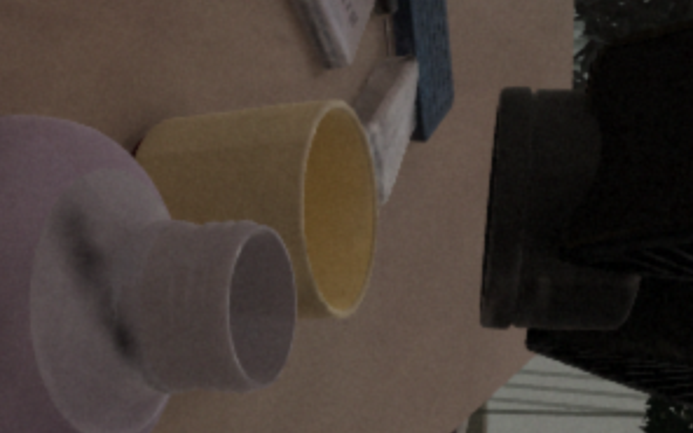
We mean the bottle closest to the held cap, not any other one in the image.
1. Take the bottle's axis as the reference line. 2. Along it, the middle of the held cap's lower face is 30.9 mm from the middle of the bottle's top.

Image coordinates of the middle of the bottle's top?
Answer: [264, 308]
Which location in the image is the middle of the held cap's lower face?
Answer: [489, 210]
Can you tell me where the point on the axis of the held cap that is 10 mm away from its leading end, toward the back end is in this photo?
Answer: [571, 212]
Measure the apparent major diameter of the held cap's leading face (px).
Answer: 242 px
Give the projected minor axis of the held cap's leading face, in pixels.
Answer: 7 px
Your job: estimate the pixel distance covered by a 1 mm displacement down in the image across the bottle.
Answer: 6.9
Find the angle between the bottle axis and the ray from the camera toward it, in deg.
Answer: 64°
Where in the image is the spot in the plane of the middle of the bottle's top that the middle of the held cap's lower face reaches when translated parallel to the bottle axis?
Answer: [275, 219]
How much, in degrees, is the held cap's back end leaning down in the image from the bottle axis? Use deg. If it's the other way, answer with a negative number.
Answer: 3
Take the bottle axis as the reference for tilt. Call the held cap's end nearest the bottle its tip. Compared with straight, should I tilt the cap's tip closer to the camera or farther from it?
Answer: Farther from the camera.
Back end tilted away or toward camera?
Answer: away
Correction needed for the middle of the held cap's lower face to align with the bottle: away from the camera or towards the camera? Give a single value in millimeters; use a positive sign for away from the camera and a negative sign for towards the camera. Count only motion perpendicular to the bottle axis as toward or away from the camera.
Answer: -3.9
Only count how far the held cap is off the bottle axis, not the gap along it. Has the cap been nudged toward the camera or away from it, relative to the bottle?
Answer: Away from it
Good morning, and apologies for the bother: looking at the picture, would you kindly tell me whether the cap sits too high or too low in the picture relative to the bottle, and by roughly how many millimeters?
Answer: Too high, by 12.8 mm
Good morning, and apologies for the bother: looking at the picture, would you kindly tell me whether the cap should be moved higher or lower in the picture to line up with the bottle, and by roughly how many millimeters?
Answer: Lower, by 12.8 mm
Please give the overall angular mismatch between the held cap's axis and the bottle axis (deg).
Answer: 14°
